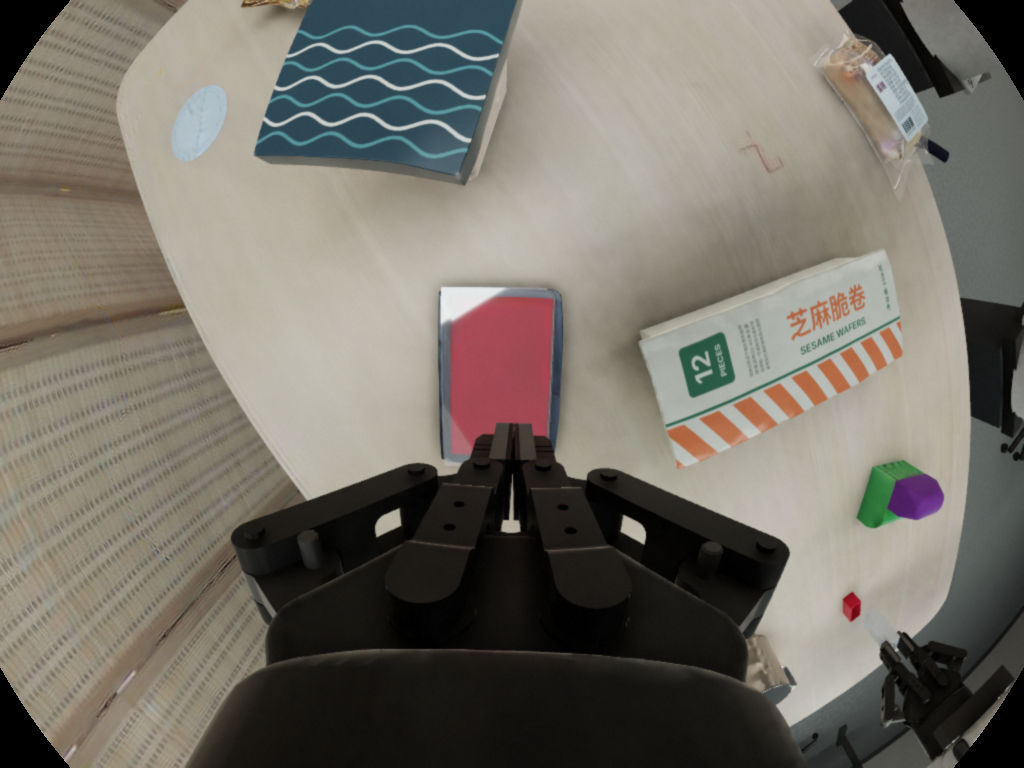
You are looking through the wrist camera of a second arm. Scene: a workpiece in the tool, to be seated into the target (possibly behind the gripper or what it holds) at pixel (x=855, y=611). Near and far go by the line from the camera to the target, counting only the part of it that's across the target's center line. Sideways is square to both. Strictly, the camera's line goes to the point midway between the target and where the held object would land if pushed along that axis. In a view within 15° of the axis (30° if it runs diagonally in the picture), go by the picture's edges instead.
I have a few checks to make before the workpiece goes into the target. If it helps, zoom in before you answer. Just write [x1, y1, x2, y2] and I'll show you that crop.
[830, 570, 930, 670]
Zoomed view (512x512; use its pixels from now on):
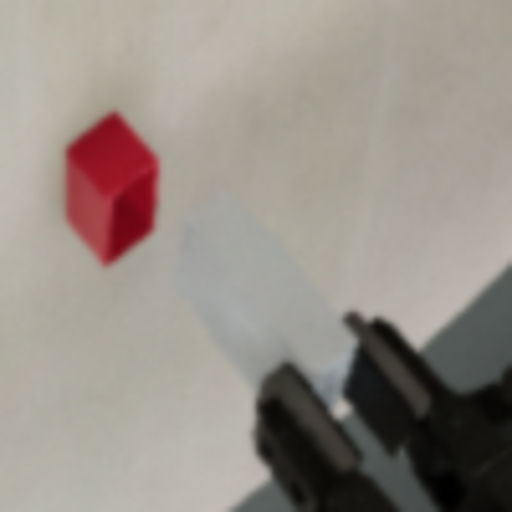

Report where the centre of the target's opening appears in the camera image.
(132, 214)

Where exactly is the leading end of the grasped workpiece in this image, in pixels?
(199, 237)

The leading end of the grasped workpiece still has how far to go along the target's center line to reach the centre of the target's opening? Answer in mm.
15 mm

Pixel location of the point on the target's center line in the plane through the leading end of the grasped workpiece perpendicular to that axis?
(162, 251)

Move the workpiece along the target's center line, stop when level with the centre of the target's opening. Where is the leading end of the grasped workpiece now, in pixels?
(169, 201)

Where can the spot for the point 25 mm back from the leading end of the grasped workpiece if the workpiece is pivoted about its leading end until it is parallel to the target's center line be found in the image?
(250, 297)

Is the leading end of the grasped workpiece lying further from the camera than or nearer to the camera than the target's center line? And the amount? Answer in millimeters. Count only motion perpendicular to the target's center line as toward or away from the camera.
Hard to tell from this view: somewhere between 7 mm further and 23 mm further. I'd look again from closer, or from another side.

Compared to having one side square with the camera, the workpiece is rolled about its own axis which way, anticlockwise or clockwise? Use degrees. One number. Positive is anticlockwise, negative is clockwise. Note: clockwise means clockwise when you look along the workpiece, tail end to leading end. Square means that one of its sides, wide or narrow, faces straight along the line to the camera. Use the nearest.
-24

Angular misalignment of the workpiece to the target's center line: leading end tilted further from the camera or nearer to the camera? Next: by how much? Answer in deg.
0°

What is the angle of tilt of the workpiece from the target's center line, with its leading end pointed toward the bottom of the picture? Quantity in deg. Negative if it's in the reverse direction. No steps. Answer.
-1
